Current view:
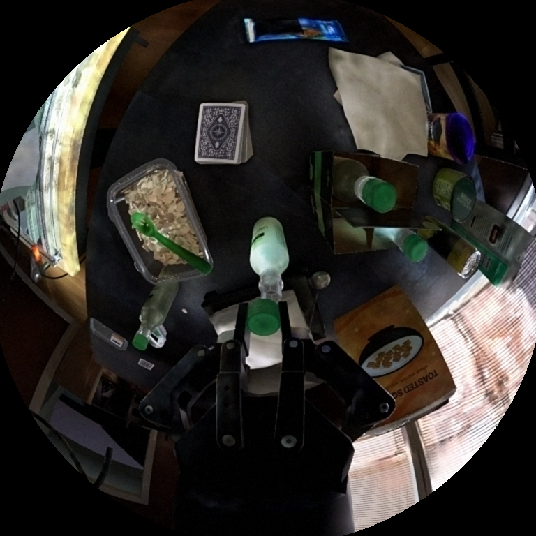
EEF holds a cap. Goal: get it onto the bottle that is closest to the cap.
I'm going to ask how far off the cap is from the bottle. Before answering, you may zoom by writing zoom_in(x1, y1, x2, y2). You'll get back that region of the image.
zoom_in(210, 240, 320, 350)
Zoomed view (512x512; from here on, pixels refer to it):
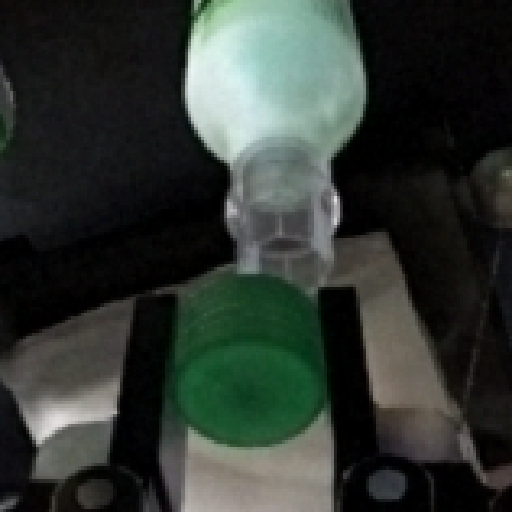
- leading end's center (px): [250, 327]
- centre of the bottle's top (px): [285, 268]
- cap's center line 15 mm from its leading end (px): [249, 385]
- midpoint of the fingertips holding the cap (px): [249, 329]
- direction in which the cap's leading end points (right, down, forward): [-0.01, -0.43, 0.90]
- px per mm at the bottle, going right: 4.9
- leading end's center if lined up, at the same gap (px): [290, 373]
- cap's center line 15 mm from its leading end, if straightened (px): [250, 395]
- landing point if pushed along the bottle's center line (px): [249, 222]
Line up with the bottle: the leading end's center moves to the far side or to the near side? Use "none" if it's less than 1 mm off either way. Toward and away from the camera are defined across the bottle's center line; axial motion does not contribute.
far side
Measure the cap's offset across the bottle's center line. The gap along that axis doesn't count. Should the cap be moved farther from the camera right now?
Yes
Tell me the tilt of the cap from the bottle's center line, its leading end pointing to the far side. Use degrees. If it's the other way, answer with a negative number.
9
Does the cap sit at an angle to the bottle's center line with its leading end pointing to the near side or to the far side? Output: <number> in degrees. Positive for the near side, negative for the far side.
-9
